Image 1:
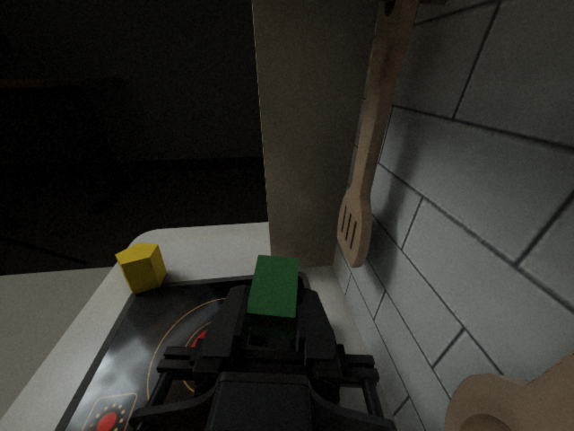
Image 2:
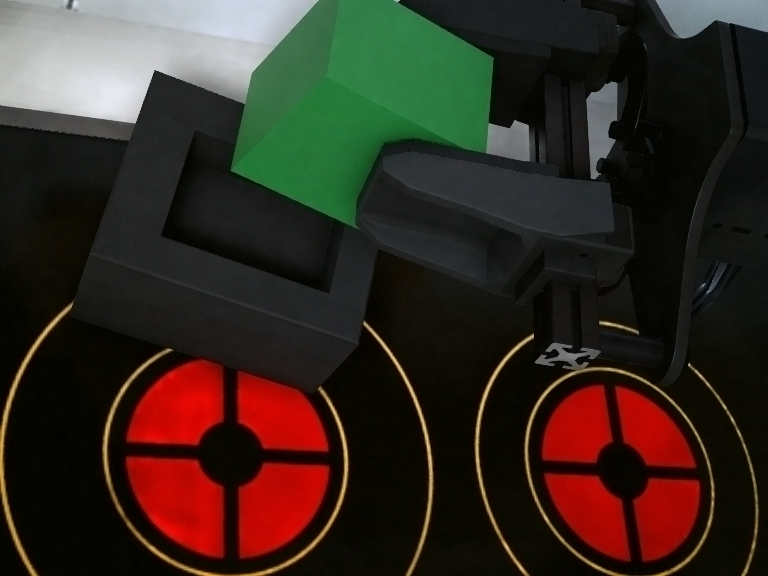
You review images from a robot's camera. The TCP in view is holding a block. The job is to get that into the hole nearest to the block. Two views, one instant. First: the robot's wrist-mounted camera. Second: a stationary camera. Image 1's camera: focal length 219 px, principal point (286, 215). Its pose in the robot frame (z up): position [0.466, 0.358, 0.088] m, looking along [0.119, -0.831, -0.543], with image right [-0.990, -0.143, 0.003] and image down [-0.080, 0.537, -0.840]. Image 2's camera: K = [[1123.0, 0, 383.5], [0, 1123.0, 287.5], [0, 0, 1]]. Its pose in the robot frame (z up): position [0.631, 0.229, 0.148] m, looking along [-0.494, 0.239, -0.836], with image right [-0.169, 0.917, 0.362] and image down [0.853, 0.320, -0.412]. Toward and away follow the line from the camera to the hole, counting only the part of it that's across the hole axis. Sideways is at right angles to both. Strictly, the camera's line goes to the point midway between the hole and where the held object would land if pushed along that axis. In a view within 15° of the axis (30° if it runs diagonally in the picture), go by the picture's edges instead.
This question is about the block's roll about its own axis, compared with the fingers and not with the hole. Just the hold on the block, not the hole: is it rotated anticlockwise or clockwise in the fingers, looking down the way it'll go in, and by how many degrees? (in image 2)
Clockwise, 4°
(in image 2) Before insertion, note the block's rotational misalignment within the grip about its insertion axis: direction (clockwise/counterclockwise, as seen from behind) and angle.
Clockwise, 4°
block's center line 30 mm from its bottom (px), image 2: (391, 88)
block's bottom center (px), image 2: (315, 156)
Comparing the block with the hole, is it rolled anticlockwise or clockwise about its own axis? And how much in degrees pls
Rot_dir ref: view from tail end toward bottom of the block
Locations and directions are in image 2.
anticlockwise, 3°
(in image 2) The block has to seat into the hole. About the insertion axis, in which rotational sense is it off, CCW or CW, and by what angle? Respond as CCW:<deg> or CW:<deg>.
CCW:3
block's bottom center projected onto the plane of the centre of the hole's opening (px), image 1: (277, 327)
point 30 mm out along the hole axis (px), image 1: (272, 296)
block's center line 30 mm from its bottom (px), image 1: (275, 289)
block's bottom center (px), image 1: (276, 309)
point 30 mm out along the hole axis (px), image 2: (299, 144)
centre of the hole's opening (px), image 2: (261, 210)
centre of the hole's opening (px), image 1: (274, 320)
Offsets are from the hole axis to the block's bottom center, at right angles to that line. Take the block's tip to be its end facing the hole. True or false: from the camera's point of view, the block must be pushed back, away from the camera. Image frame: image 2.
False
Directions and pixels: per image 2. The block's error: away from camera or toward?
Away from the camera.
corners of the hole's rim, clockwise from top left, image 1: (261, 296), (295, 301), (289, 350), (247, 344)
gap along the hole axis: 23.4 mm
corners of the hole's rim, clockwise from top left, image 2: (195, 129), (353, 188), (329, 293), (160, 235)
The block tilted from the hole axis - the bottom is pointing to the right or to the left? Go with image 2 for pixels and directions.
left
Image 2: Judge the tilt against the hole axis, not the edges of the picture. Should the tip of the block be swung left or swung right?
It should be swung right.
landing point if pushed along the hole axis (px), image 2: (284, 206)
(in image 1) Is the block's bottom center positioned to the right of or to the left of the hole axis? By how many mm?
right, 2.2 mm
